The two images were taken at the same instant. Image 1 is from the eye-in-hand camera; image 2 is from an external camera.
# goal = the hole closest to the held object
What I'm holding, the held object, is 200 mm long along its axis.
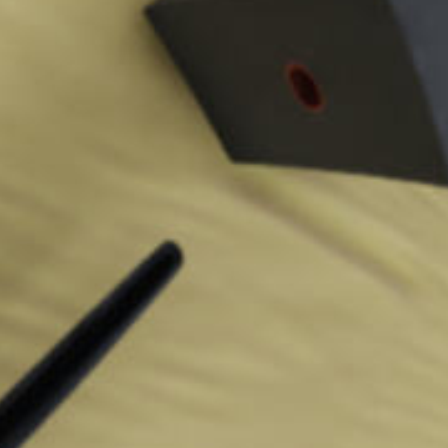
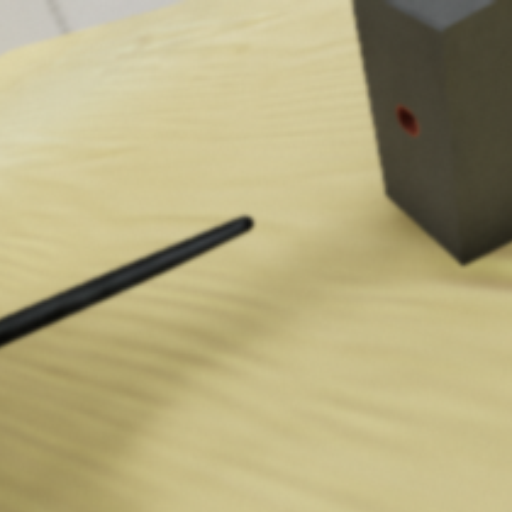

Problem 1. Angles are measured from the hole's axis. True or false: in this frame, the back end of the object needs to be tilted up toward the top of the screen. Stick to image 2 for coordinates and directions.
False
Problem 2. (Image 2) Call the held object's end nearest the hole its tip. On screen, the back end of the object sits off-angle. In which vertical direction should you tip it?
Down
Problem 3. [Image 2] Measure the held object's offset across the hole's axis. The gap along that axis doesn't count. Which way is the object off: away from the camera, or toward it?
toward
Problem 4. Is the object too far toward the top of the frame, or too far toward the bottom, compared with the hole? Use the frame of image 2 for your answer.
Too far toward the bottom
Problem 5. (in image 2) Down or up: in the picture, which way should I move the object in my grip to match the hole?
up
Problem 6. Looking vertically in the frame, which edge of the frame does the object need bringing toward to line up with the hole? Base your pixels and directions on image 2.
The top edge
